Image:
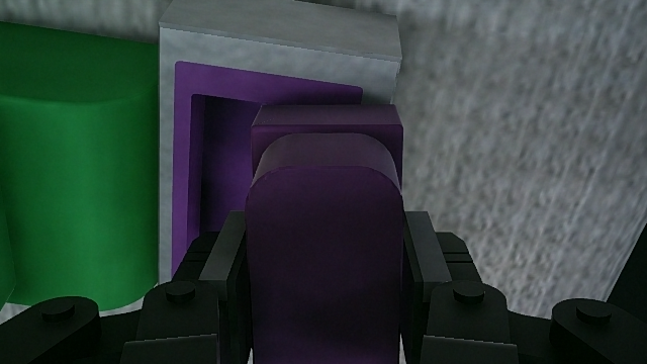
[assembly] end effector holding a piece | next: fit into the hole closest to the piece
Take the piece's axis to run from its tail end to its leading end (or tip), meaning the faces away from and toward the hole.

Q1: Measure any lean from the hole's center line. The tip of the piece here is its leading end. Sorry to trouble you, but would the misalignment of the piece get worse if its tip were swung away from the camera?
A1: Yes
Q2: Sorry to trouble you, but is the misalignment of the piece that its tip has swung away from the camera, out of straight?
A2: Yes
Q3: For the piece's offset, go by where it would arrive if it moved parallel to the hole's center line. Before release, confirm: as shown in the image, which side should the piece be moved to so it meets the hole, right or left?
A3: Left
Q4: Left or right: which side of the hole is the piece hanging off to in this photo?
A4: right
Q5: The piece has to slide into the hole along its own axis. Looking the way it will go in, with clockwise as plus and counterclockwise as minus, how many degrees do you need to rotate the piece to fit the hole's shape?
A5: +9°
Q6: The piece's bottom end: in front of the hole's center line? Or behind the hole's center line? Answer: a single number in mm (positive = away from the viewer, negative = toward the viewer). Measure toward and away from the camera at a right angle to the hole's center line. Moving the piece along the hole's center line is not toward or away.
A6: -5.4
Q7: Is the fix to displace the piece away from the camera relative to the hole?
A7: Yes
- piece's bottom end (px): (329, 232)
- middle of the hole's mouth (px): (255, 219)
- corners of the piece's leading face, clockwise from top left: (259, 104), (397, 103), (390, 344), (270, 344)
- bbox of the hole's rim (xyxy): [184, 92, 341, 319]
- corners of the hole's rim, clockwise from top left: (191, 92), (341, 114), (306, 319), (184, 304)
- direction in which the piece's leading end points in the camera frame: [0.02, -0.34, 0.94]
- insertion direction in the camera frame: [0.04, -0.56, 0.83]
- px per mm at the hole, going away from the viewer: 3.1
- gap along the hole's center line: 8.4 mm
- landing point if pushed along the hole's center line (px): (330, 211)
